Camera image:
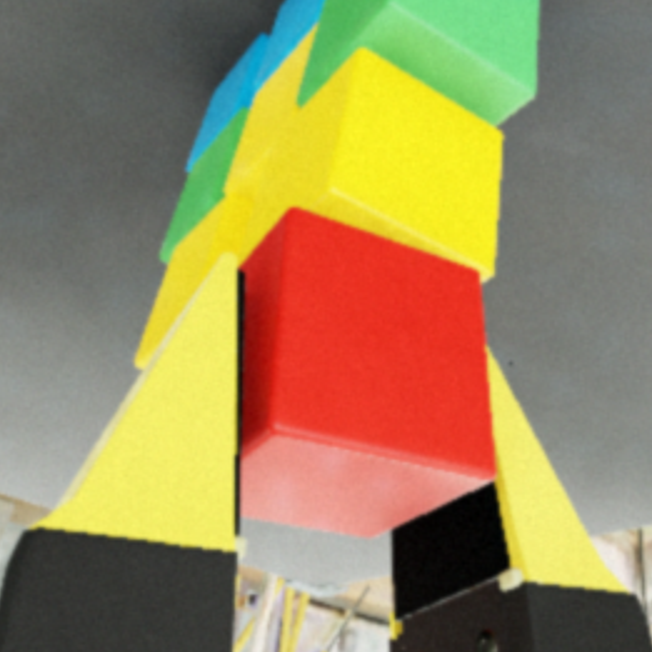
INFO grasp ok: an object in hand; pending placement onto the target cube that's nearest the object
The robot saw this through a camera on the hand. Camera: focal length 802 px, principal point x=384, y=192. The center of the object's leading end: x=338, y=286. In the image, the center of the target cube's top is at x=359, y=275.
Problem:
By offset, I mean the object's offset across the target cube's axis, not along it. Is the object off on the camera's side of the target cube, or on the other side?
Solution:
the camera's side
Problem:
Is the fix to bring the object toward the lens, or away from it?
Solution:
Away from the lens, 5 mm.
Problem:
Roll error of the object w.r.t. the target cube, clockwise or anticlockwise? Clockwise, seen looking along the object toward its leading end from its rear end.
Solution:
anticlockwise
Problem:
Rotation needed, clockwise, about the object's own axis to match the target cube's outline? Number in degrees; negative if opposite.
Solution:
3.6
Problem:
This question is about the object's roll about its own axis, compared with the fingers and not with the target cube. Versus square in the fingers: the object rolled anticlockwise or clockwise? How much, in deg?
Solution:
1.9 deg anticlockwise
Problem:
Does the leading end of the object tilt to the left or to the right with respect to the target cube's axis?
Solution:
left
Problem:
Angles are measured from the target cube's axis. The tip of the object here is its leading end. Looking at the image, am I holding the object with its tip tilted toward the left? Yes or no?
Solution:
Yes
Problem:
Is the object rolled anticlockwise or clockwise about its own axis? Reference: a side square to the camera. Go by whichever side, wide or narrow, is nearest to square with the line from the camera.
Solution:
clockwise
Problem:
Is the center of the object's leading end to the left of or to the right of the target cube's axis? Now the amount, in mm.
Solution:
3 mm left
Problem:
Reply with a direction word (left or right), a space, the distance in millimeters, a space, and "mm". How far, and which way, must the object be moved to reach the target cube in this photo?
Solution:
right 3 mm
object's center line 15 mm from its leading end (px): x=334, y=382
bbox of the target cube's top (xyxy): [230, 188, 498, 341]
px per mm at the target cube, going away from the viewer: 3.4
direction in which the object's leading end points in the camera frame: [0.00, -0.79, 0.62]
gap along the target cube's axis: 5 mm
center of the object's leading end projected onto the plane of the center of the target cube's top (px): x=344, y=255
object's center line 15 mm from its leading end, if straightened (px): x=319, y=381
